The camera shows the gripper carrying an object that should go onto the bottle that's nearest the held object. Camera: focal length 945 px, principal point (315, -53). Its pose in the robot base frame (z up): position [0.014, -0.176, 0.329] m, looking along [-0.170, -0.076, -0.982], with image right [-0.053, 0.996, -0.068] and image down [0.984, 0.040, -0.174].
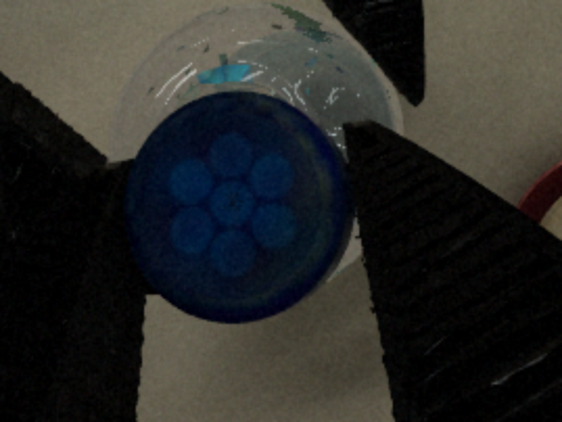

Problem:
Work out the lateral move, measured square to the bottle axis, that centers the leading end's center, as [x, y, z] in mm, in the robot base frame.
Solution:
[-5.8, -7.0, 0.0]

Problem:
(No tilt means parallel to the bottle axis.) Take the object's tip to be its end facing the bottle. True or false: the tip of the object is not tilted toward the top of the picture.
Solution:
True

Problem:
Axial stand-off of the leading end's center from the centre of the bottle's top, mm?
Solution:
Can't tell exactly when looking along the axis: roughly 2 to 20 mm. A look from the side would help.

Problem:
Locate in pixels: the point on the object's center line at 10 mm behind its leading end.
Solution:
(239, 203)

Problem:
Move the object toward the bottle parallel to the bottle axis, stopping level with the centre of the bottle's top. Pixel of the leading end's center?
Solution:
(262, 196)

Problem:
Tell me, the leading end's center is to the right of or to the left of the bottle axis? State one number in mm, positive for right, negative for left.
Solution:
6.7

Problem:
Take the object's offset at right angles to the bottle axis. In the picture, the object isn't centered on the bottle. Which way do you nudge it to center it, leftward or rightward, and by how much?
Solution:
Leftward, 6.7 mm

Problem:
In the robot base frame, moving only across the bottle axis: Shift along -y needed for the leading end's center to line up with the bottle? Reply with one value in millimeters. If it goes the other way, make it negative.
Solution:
7.0

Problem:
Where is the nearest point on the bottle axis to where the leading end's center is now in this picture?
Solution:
(207, 162)

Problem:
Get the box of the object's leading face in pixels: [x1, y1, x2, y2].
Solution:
[148, 99, 354, 315]

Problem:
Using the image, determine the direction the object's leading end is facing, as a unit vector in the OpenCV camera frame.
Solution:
[0.09, 0.27, 0.96]

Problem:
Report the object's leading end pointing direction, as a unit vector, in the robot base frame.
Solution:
[0.10, 0.02, -0.99]

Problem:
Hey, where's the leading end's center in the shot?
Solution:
(250, 204)

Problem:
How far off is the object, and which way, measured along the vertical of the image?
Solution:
6.2 mm toward the bottom

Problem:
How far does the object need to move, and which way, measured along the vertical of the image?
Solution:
6.2 mm toward the top

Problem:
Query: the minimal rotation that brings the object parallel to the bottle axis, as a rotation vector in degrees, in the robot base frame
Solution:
[-1, 6, 0]

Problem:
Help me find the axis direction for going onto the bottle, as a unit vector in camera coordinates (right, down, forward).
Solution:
[0.07, 0.17, 0.98]

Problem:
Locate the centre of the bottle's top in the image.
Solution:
(223, 157)

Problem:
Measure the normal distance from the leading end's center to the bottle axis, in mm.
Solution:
9.1
